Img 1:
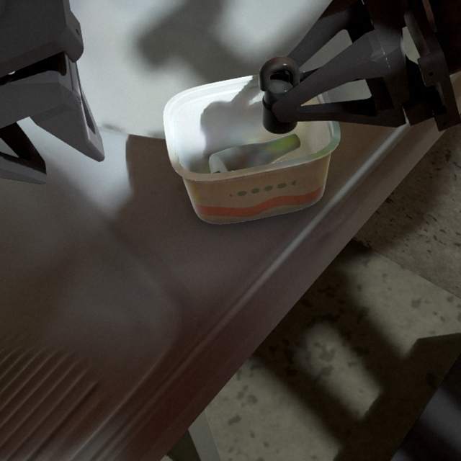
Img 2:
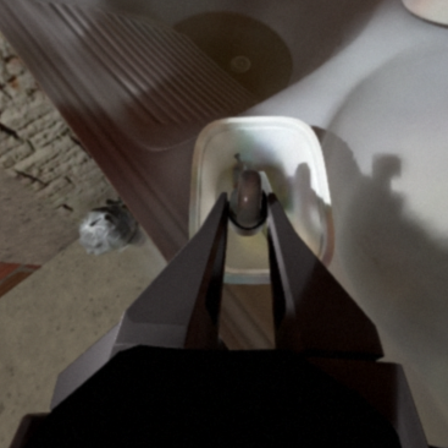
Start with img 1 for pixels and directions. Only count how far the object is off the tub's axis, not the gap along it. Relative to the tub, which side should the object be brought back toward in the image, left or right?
Left
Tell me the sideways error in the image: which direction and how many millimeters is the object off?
Right, 20.6 mm
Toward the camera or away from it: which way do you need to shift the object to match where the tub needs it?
Away
